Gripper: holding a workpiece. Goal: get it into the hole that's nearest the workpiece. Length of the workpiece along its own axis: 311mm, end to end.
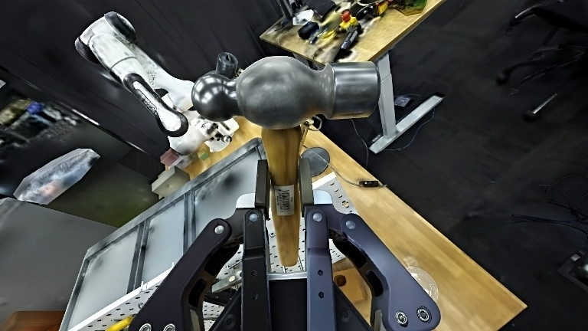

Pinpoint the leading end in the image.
[289, 259]

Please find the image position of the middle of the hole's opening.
[339, 280]

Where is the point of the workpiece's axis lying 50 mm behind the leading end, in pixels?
[288, 249]

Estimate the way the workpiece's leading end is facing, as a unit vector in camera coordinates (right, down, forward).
[0.00, 0.63, 0.78]

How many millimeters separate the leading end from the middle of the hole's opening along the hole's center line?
Can't tell exactly at this size: roughly 277 to 344 mm. A closer look would help.

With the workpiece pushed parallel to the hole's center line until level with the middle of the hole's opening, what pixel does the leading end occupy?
[341, 280]

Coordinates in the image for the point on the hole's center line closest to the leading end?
[286, 259]

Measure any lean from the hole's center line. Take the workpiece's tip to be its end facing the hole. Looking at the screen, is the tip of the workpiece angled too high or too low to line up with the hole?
Too low

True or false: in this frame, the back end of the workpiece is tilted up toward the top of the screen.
True

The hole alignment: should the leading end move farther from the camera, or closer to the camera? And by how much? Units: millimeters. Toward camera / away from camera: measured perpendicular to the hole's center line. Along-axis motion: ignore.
Unclear from this view: probably between 1.0 mm closer and 11.0 mm farther. I'd look again from closer, or from another side.

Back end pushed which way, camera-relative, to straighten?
Away from the camera.

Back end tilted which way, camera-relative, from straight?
Toward the camera.
